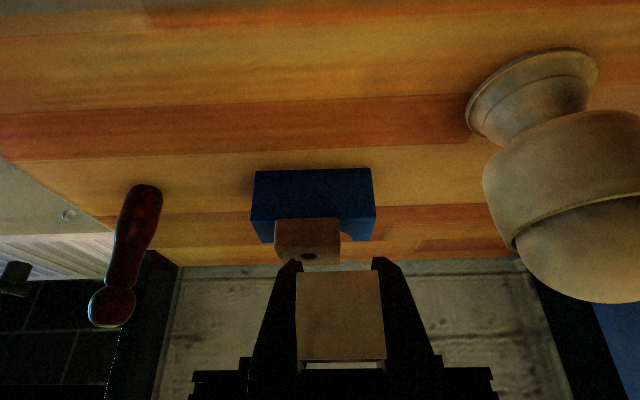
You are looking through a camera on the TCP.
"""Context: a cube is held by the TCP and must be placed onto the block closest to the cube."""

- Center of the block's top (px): (309, 257)
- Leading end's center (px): (337, 281)
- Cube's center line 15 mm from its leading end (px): (339, 320)
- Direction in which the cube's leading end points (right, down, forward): [-0.01, -0.87, 0.49]
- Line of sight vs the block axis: 70.9°
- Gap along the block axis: 16.5 mm
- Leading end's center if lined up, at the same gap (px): (309, 292)
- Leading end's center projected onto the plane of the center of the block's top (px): (335, 242)

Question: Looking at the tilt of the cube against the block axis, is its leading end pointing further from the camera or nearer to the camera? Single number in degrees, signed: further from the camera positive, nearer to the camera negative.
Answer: 0.0

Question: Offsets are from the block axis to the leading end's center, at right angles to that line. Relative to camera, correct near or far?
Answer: Far

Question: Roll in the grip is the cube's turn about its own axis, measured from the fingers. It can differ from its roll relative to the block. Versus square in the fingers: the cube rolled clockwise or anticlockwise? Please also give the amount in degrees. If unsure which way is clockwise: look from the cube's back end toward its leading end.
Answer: 0.3° anticlockwise
